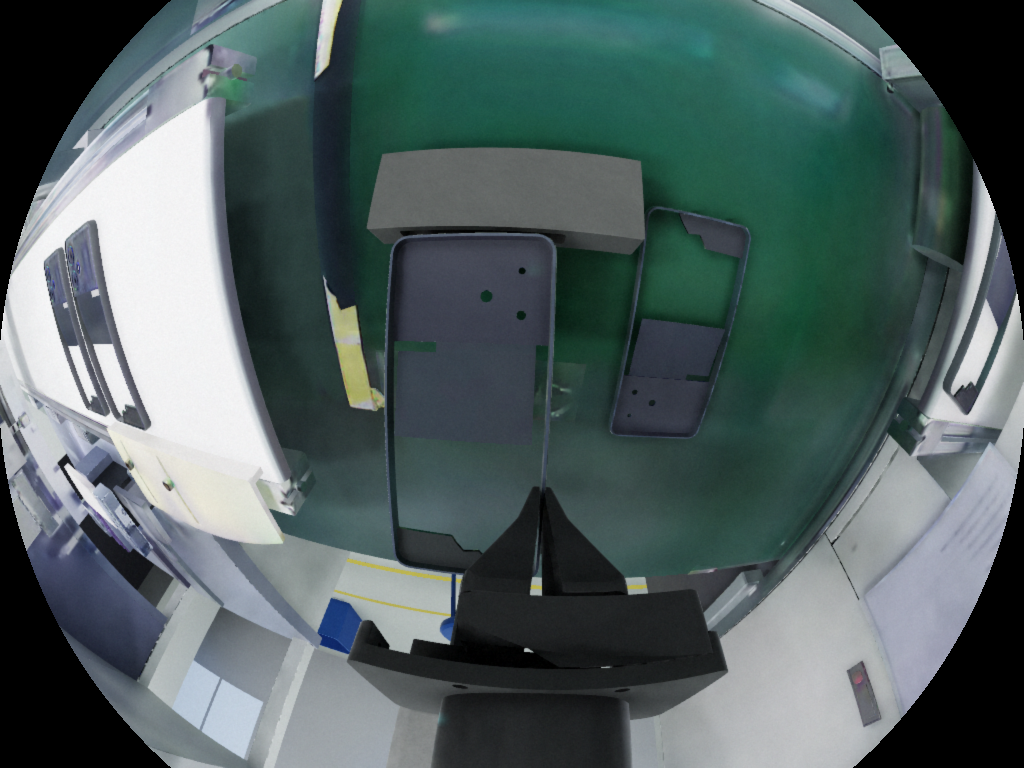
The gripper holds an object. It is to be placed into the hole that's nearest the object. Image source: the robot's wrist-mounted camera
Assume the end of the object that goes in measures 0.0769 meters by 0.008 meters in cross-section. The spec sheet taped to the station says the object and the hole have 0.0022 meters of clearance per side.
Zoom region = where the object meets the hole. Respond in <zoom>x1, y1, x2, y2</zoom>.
<zoom>180, 110, 670, 600</zoom>
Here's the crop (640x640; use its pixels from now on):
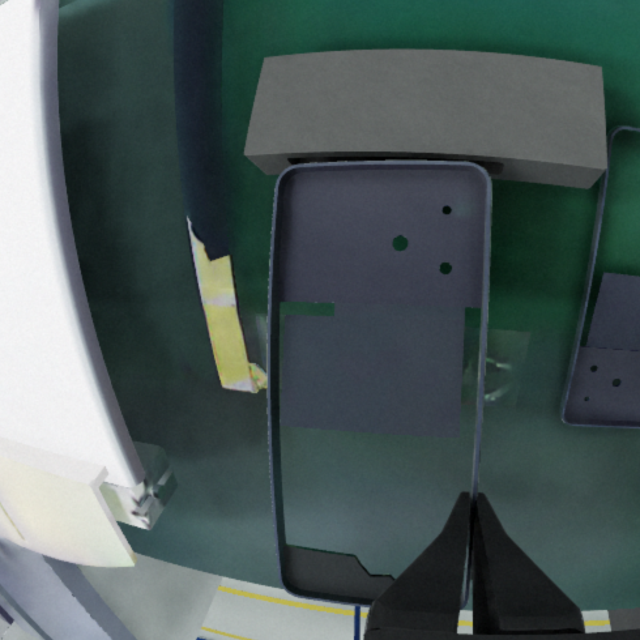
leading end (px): (382, 162)
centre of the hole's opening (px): (393, 163)
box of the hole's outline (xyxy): [285, 158, 504, 174]
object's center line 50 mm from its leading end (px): (374, 303)
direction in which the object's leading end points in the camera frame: [0.04, -1.00, -0.08]
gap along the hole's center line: 4.2 mm
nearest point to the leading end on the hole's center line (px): (392, 173)
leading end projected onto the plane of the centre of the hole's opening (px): (383, 151)
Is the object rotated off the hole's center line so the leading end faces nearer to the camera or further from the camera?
nearer
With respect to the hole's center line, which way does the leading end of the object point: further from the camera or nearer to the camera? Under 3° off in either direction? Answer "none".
none
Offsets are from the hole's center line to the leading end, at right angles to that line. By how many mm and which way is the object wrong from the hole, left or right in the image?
4.1 mm left
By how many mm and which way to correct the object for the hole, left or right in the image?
4.1 mm right
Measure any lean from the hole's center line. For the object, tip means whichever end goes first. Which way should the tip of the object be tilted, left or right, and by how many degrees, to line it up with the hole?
Right, 2 degrees
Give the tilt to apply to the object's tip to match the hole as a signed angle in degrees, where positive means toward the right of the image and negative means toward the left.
+2°
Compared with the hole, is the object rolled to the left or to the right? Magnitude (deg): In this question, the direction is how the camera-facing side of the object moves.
left, 1°
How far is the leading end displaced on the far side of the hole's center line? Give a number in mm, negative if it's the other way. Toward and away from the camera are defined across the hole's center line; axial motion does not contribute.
-10.1
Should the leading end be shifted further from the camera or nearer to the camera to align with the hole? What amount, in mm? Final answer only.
further, 10.1 mm
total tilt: 3°
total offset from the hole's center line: 10.9 mm
